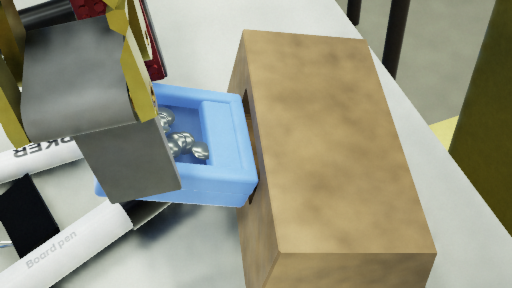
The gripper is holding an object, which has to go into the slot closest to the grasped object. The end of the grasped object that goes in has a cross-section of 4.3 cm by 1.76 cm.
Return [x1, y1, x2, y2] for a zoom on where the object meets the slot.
[120, 30, 350, 260]
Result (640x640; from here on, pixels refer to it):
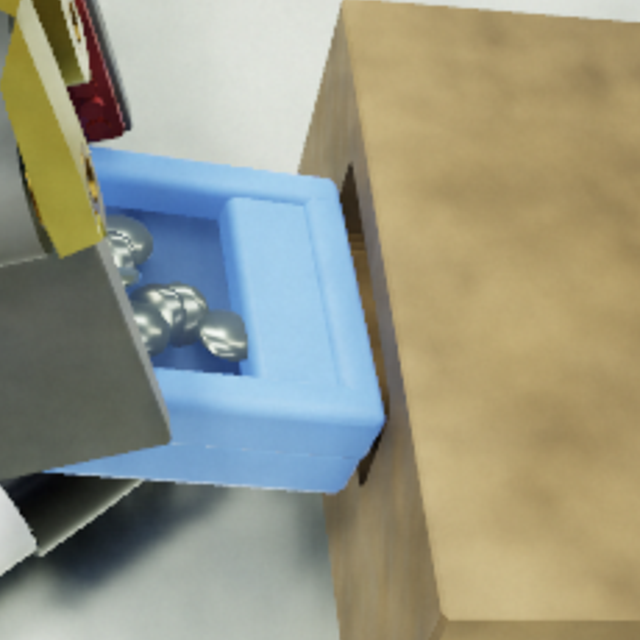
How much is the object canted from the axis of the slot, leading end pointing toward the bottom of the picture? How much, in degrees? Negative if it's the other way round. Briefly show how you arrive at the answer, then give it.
Leading end at (342, 333)
20 mm back along its center line: (199, 318)
If it were straight, that would be at (194, 327)
The difference has a component of 9.7 px toward the top of the picture
At about 7.65 px/mm, that's 9.7 / 7.65 = 1.3 mm
Its rear end leans asin(1.3 / 20) = 4° that way, so its leading end points toward the bottom of the picture
=> 4
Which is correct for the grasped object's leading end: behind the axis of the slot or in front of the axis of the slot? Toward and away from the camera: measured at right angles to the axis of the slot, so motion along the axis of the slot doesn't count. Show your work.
Leading end at (342, 333), slot at (355, 320)
Gap along the axis ≈ 2.7 mm
Pushed straight in, it lands at (361, 334)
Its miss has a component of 6.4 px toward the viewer
Scale that way ≈ 1.71 px/mm
Offset = 6.4 / 1.71 = 3.7 mm
=> In front
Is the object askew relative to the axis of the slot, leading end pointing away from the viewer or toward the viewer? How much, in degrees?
Away, 7°
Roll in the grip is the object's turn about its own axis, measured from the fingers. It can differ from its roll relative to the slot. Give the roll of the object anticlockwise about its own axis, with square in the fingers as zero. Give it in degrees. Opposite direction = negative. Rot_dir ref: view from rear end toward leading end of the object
-1
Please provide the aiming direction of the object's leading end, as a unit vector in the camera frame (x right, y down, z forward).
[0.93, 0.10, 0.36]
